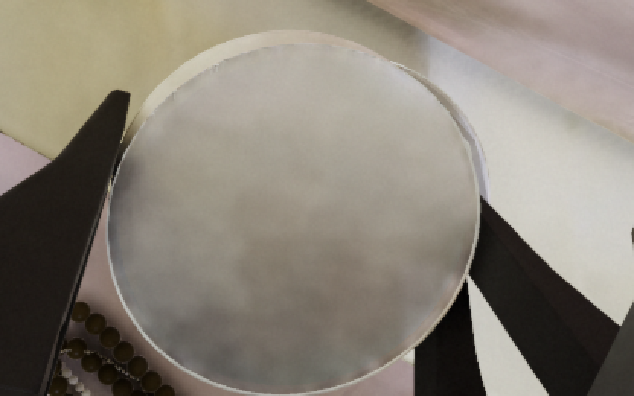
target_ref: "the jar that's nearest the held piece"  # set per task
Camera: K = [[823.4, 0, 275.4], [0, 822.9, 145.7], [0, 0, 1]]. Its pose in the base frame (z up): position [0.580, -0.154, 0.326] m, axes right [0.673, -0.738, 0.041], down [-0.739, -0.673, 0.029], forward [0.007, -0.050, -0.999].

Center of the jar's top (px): (358, 201)
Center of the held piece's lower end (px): (284, 200)
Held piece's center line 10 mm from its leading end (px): (293, 220)
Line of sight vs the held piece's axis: 21 degrees
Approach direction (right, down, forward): [-0.04, -0.03, 1.00]
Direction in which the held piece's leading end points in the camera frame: [-0.15, -0.26, 0.95]
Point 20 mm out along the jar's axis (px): (373, 211)

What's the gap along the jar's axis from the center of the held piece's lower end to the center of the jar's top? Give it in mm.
Can't tell exactly when looking along the axis: roughly 9 to 28 mm. A side view would help.
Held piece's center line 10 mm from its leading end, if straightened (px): (287, 206)
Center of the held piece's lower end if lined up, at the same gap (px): (377, 214)
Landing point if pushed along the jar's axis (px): (278, 189)

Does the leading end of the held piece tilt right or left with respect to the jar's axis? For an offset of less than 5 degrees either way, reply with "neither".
Left

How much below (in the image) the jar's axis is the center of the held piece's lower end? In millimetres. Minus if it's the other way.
-2.6

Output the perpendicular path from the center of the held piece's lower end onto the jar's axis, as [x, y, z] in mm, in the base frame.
[9.6, -14.3, 0.0]

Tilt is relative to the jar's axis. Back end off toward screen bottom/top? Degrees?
Toward screen bottom, 14°

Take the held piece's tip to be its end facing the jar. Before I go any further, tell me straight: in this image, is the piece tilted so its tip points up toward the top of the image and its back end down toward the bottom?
Yes

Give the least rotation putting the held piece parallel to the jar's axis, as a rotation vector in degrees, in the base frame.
[-14, 6, 0]

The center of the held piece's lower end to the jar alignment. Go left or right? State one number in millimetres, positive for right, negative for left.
17.0

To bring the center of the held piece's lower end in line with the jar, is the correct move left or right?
Right
